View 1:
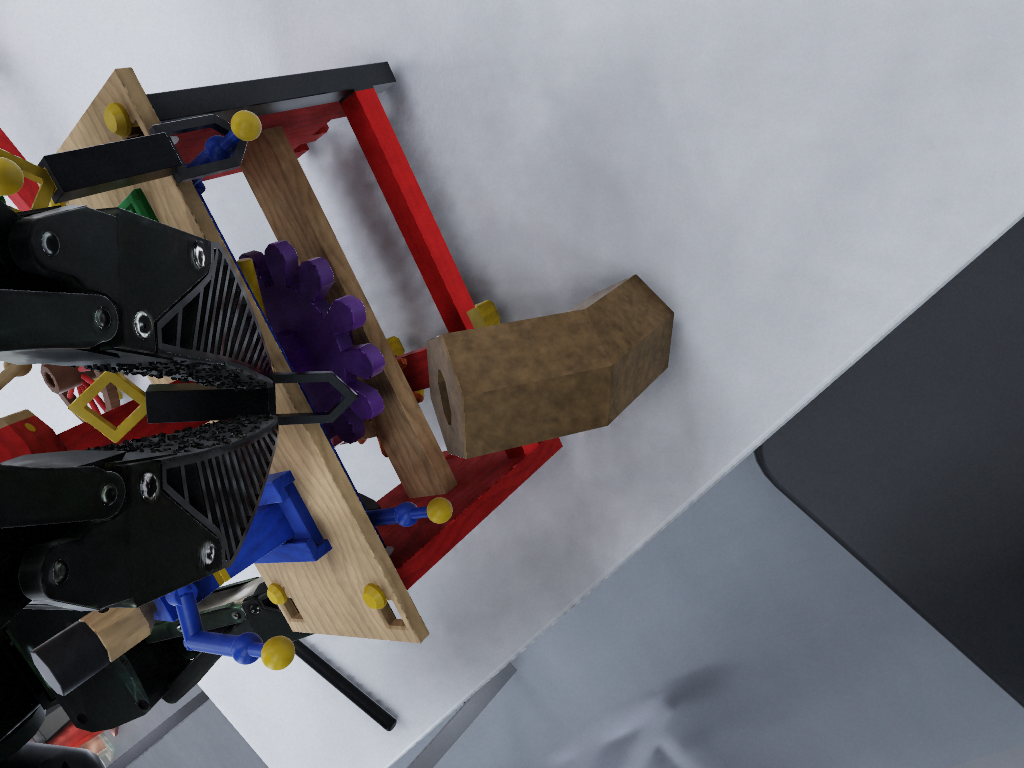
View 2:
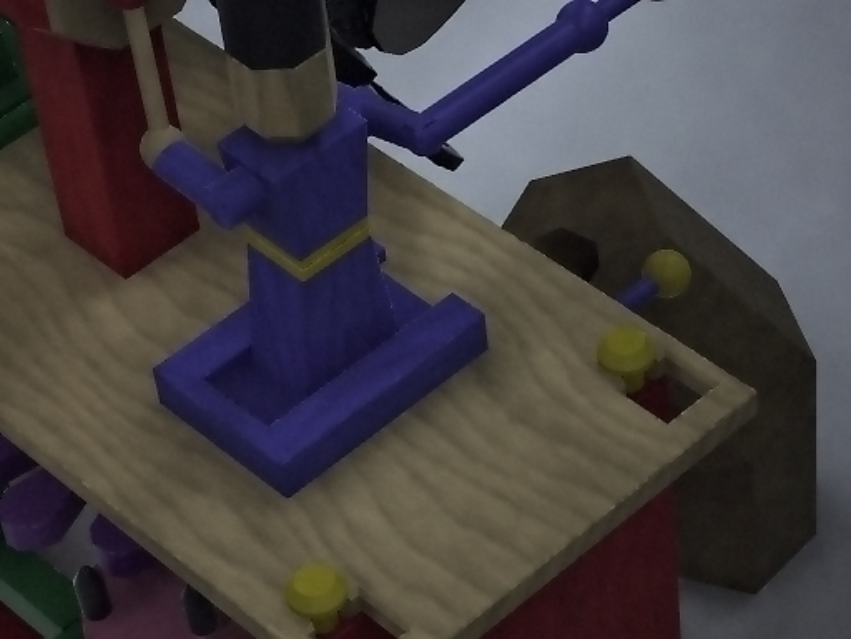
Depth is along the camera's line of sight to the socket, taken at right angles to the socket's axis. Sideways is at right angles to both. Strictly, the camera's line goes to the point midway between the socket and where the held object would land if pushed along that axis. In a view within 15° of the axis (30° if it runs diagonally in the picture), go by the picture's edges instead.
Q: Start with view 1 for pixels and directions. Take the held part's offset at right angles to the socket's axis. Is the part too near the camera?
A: Yes

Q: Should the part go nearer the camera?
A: No

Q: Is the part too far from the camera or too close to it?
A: Too close to the camera, by 2.7 mm.

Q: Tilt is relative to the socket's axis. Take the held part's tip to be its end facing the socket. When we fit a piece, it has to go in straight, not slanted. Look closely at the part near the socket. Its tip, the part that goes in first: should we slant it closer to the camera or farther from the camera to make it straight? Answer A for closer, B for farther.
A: A

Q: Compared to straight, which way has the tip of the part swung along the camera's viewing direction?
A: Away from the camera

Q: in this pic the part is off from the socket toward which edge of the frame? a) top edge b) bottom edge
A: a

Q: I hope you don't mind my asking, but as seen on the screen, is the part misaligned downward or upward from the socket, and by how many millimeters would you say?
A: Upward, 5.7 mm

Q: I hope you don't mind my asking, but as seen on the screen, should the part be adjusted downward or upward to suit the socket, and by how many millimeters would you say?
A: Downward, 5.7 mm

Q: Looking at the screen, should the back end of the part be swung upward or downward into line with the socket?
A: downward

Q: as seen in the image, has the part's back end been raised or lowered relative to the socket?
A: it's been raised.
